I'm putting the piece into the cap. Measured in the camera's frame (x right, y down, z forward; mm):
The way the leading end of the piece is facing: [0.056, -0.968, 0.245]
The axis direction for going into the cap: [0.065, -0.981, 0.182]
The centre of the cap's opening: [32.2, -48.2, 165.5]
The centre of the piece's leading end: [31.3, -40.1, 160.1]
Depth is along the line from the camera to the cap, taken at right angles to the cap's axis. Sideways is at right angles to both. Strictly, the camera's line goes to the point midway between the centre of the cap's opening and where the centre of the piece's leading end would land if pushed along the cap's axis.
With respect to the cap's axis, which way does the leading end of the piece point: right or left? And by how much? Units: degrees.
Left, 1 deg
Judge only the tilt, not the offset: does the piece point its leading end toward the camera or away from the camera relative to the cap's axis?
Away
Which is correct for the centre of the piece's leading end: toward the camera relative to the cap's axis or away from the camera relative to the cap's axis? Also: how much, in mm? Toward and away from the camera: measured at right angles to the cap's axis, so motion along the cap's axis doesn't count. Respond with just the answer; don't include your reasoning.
Toward, 3.8 mm
